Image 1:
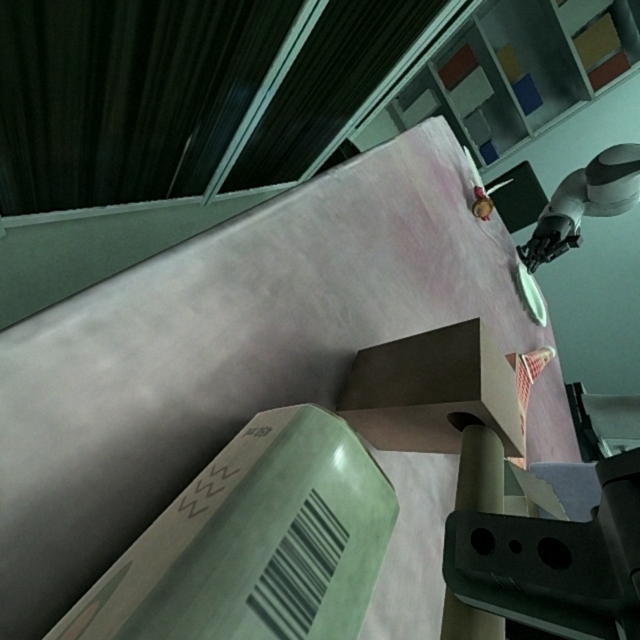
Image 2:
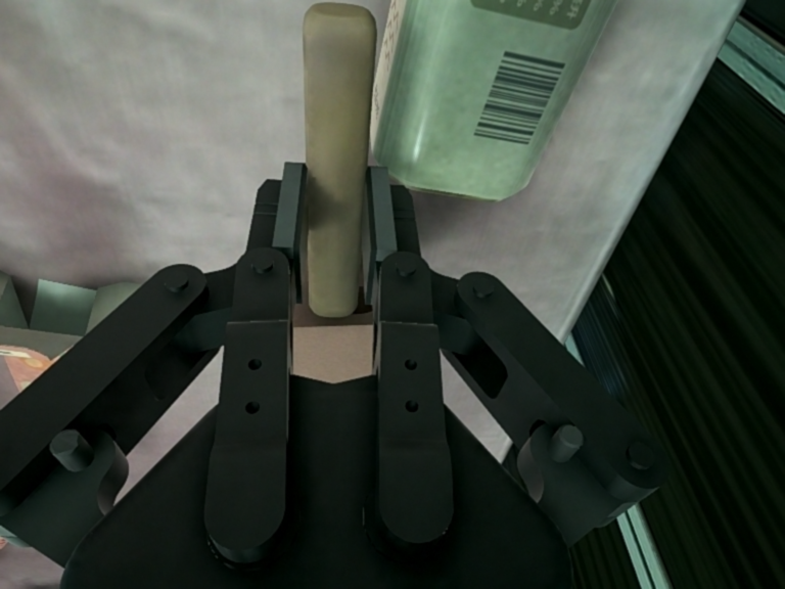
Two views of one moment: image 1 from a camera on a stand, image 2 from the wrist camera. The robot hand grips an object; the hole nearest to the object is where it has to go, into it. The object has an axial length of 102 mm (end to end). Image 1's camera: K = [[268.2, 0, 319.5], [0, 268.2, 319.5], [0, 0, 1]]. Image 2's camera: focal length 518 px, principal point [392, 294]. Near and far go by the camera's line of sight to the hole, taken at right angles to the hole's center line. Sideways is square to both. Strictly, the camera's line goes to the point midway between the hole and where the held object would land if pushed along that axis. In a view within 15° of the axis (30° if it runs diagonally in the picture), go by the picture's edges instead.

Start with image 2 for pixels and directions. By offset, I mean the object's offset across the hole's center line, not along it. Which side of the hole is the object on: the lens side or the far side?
the lens side
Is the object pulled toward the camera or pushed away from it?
pulled
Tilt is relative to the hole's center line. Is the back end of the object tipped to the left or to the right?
right
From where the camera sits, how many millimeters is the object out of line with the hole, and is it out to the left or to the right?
9 mm, to the left
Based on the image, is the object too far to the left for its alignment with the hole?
Yes
